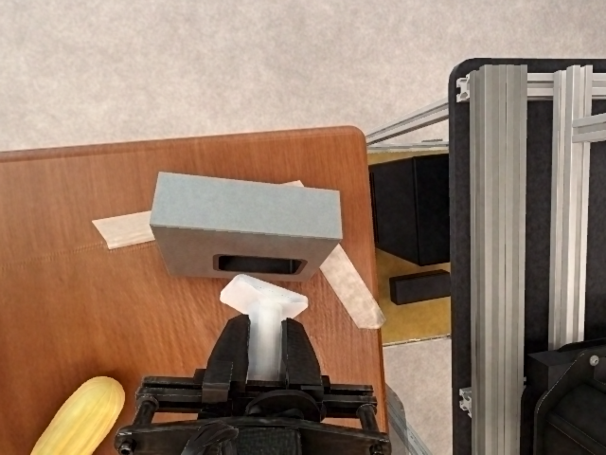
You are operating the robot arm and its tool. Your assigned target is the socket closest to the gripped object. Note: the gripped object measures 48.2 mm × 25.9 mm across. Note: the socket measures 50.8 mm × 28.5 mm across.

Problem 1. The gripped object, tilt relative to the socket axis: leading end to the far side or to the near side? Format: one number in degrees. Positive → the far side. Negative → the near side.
18

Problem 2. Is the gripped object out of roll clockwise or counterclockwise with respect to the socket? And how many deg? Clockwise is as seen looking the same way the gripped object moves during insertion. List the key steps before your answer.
Across its leading end, its midline runs from (228, 283) to (298, 306)
Matched to the socket, that would run from (224, 291) to (304, 299)
So it's rolled about 23° clockwise
Answer: 23° clockwise

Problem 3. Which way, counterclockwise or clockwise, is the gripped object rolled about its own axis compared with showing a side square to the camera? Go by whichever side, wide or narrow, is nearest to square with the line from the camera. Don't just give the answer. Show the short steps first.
Across its leading end, its midline runs from (228, 283) to (298, 306)
Square to the camera, that would run from (224, 294) to (305, 296)
So it's rolled about 29° clockwise
Answer: Clockwise

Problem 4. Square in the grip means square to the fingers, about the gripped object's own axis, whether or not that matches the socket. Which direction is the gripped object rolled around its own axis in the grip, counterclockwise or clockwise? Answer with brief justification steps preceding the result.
Across its leading end, its midline runs from (228, 283) to (298, 306)
Square in the fingers, that would run from (224, 293) to (305, 297)
So it's rolled about 27° clockwise
Answer: Clockwise

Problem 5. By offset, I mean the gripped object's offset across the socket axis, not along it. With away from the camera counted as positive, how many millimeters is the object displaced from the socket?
-7.0 mm

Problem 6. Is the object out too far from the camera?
No

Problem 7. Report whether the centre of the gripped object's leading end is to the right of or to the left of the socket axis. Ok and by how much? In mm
4.2 mm right

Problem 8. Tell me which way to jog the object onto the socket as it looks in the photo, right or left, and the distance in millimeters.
Left, 4.2 millimeters
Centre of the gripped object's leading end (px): (265, 295)
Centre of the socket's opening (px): (259, 265)
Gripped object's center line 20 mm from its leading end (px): (263, 326)
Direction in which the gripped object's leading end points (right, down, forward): [-0.03, -0.73, 0.68]
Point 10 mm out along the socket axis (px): (258, 280)
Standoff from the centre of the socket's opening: 21.1 mm
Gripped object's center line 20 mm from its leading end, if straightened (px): (264, 330)
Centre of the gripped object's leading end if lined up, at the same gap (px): (258, 298)
